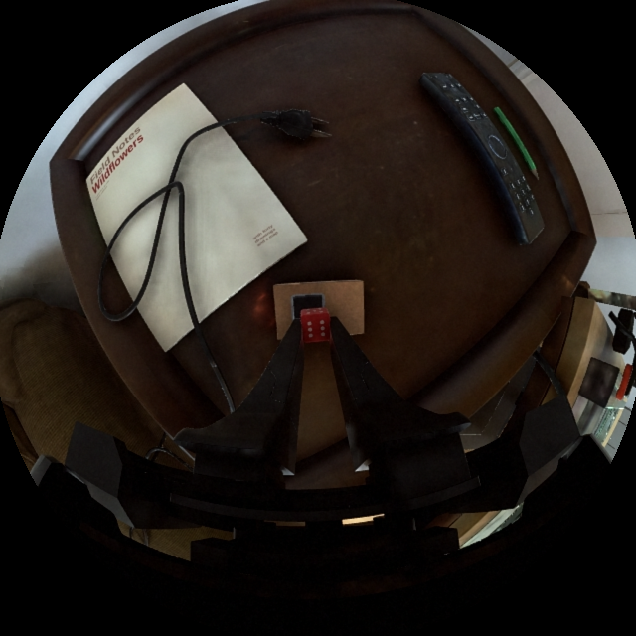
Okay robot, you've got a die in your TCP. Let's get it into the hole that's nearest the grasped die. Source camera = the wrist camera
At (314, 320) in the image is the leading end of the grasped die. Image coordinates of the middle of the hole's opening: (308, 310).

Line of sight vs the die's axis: 17°
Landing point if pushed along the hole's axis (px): (314, 319)
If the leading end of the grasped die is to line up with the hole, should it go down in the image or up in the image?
Up
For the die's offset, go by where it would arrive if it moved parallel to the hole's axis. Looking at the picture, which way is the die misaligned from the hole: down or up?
Down
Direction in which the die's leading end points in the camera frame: [-0.07, -0.27, 0.96]
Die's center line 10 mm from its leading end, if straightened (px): (315, 324)
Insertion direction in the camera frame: [-0.06, -0.19, 0.98]
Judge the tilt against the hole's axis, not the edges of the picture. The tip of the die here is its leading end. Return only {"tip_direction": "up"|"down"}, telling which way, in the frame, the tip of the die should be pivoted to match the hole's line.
{"tip_direction": "down"}
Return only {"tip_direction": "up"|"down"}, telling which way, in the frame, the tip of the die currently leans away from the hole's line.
{"tip_direction": "up"}
